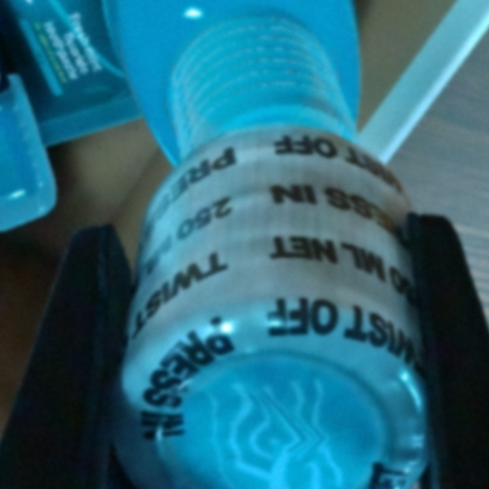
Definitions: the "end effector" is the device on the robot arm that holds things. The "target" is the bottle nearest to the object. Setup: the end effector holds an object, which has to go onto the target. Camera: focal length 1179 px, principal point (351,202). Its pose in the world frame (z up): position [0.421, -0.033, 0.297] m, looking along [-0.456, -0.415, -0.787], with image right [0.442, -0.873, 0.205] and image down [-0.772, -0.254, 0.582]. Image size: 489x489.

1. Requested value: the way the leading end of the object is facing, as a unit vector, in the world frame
[0.01, -0.19, -0.98]
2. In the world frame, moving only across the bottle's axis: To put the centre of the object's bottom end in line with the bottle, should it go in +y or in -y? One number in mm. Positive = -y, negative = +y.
4.1
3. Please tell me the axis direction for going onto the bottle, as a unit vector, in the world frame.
[0.00, 0.00, -1.00]
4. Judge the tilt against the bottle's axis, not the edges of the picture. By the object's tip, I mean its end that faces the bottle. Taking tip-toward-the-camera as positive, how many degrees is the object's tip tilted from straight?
-6.4 degrees
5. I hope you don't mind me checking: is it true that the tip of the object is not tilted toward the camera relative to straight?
Yes
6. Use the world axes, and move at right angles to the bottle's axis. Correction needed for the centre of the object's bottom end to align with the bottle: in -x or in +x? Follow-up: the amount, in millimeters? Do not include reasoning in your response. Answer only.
-x, 3.3 mm
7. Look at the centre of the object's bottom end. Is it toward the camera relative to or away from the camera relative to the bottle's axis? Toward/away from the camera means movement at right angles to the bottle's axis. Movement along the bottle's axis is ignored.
toward
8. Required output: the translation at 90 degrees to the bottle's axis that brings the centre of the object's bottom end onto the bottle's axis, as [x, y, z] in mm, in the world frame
[-3.3, -4.1, 0.0]
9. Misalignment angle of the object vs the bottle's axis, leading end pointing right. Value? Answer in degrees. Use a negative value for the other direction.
9.1
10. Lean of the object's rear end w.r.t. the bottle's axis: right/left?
left
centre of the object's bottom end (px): (281,230)
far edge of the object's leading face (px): (306,331)
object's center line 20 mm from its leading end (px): (277,333)
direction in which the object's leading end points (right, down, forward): [-0.03, -0.53, 0.85]
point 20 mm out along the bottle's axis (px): (303,273)
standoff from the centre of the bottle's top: 17.2 mm
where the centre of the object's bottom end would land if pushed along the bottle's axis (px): (260,152)
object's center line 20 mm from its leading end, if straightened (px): (310,342)
